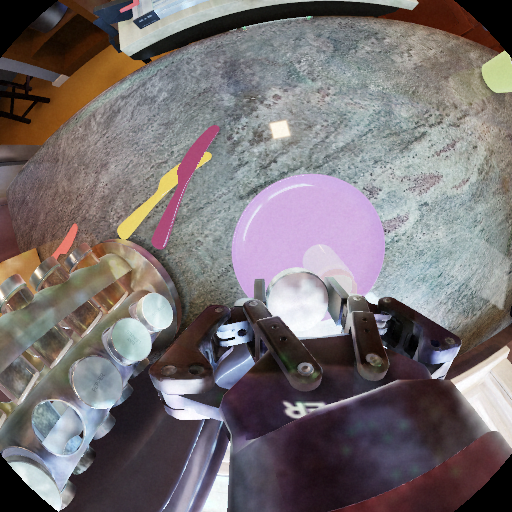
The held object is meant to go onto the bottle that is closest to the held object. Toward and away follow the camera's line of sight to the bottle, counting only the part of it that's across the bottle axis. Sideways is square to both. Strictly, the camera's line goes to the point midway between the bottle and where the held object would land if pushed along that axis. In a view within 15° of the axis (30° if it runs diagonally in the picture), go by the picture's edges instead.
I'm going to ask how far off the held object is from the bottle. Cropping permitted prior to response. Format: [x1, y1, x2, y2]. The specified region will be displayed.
[190, 190, 390, 390]
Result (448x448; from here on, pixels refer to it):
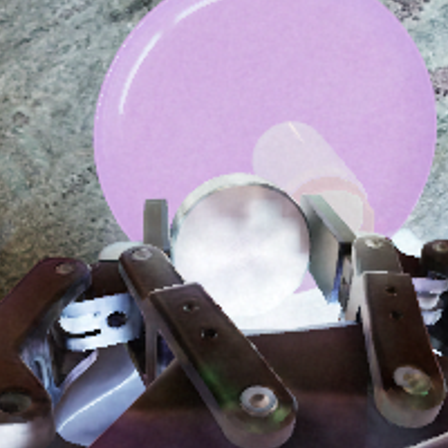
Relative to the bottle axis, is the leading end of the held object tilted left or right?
Left
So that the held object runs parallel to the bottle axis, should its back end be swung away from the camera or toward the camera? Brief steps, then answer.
Leading end at (236, 239)
10 mm back along its center line: (241, 249)
If it were straight, that would be at (239, 254)
The difference has a component of 3.9 px toward the camera
At about 2.76 px/mm, that's 3.9 / 2.76 = 1.4 mm
Its back end leans asin(1.4 / 10) = 8° that way, so its leading end points away from the camera
So: Away
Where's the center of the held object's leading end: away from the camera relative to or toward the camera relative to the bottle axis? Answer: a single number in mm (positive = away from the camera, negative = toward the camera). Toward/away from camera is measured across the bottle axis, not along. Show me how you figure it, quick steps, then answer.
Leading end at (236, 239), bottle at (330, 230)
Gap along the axis ≈ 27.0 mm
Pushed straight on, it lands at (230, 205)
Its miss has a component of 60.8 px toward the camera
Scale that way ≈ 2.27 px/mm
Offset = 60.8 / 2.27 = 26.8 mm
So: -26.8
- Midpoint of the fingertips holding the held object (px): (232, 221)
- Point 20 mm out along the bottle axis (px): (343, 256)
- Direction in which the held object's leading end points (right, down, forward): [0.01, -0.13, 0.99]
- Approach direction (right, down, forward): [0.07, -0.31, 0.95]
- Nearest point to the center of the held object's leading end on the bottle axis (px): (349, 266)
